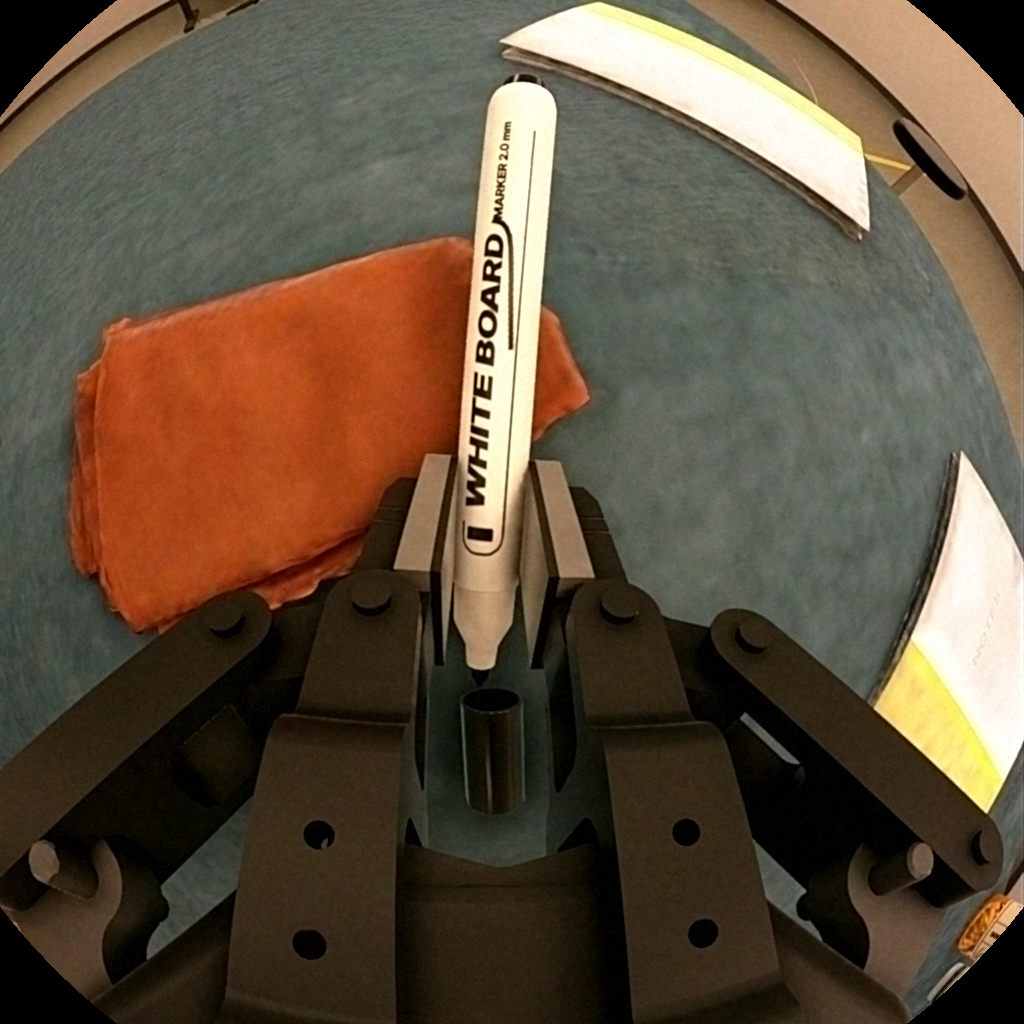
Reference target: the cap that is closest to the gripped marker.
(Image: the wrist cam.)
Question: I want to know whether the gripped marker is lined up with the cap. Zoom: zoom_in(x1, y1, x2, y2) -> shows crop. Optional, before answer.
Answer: zoom_in(380, 520, 590, 730)
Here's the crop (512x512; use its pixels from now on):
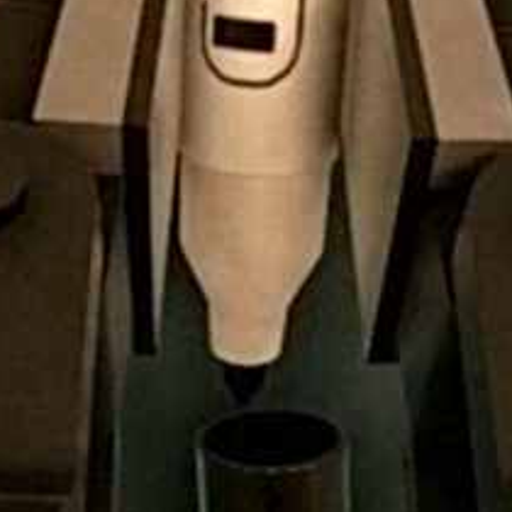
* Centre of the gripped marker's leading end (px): (243, 400)
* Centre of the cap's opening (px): (271, 437)
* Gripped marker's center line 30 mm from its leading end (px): (259, 106)
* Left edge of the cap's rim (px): (205, 438)
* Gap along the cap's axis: 5.1 mm
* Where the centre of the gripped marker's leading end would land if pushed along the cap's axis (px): (244, 446)
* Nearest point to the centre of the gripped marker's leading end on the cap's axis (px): (269, 391)
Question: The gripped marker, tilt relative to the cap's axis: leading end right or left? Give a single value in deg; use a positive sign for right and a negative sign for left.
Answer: -4.4
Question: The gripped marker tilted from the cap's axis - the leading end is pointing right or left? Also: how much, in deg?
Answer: Left, 4.4 degrees
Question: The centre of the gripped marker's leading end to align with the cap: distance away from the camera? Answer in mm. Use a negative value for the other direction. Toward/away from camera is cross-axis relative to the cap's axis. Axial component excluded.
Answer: 2.1
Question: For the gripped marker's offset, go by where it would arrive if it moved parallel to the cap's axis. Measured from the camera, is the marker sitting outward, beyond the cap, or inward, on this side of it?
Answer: Inward
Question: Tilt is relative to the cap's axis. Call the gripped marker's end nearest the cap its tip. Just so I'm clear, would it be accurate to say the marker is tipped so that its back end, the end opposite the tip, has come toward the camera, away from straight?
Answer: Yes
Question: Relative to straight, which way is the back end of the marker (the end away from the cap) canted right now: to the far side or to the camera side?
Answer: Camera side
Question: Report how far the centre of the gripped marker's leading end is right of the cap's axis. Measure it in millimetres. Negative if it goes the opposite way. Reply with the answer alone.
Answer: -2.6
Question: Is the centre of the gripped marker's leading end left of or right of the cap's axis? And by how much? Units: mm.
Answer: Left, 2.6 mm
